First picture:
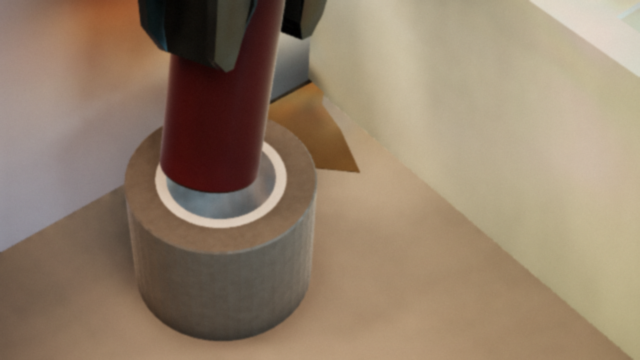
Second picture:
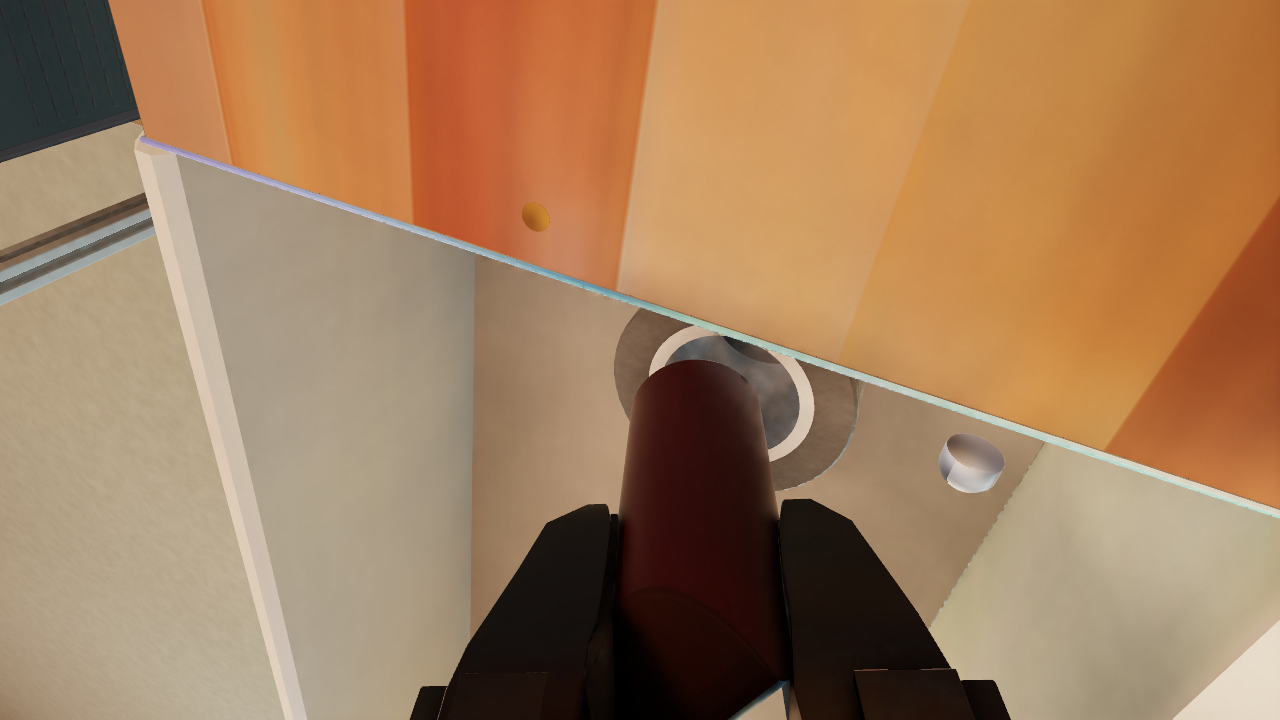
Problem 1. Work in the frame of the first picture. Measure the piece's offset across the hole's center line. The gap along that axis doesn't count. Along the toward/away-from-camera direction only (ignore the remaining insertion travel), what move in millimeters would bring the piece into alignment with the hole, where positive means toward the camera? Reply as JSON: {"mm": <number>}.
{"mm": -3.6}
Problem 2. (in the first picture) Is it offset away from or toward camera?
Toward
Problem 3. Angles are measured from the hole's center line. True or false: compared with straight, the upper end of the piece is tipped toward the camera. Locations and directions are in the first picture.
False
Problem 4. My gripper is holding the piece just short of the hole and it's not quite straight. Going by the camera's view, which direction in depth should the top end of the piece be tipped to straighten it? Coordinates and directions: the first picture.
Toward the camera
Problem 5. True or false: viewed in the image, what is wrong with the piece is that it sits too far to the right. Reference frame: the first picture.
False
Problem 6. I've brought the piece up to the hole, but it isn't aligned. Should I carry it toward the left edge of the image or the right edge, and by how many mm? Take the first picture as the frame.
The right edge, 3.2 mm
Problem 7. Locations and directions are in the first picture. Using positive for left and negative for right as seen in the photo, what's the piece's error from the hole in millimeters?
+3.2 mm
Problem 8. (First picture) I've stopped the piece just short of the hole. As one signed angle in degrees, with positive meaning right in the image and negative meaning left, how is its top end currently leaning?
8.2°
